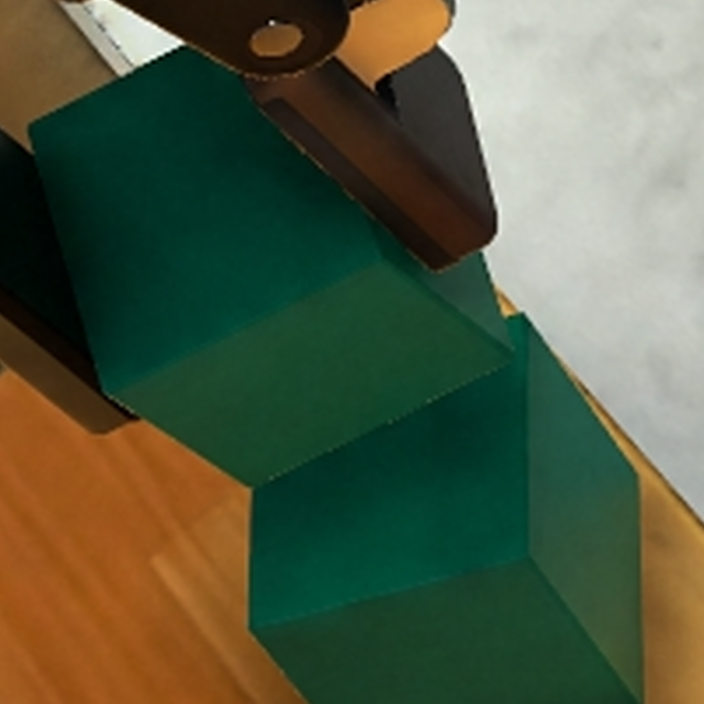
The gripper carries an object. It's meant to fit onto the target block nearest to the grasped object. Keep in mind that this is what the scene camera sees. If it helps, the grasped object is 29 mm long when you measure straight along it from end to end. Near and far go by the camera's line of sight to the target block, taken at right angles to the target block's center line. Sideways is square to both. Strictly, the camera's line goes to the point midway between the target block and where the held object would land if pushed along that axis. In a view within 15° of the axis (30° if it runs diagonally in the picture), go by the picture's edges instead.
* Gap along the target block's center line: 2.00 cm
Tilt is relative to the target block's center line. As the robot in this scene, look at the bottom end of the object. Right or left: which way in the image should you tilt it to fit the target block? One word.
left
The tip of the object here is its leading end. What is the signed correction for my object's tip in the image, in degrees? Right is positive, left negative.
-9.4°
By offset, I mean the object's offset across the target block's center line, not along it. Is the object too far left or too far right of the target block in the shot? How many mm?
Right, 6.5 mm
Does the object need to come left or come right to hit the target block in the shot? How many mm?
Left, 6.5 mm
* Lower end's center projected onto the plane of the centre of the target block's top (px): (430, 414)
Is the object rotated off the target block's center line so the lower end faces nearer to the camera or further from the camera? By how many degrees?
Further, 13.4 degrees
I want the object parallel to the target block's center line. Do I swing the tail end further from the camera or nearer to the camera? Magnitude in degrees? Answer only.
Further, 13.4 degrees
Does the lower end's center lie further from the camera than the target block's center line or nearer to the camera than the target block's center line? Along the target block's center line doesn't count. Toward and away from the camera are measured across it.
Further
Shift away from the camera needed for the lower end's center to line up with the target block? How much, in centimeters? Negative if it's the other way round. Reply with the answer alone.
-0.22
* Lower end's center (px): (341, 293)
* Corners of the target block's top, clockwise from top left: (249, 383), (525, 306), (528, 556), (242, 632)
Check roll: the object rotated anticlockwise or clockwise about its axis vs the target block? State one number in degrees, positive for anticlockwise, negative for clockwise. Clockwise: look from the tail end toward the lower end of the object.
+10.1
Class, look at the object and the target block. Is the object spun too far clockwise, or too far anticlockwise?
anticlockwise
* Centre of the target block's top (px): (385, 467)
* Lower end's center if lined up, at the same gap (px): (295, 348)
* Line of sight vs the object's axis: 33.0 degrees
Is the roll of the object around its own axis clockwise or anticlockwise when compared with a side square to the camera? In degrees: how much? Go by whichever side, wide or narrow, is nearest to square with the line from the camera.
Clockwise, 31.5 degrees
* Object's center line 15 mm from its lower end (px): (269, 240)
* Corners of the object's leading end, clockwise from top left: (169, 229), (433, 96), (520, 360), (249, 493)
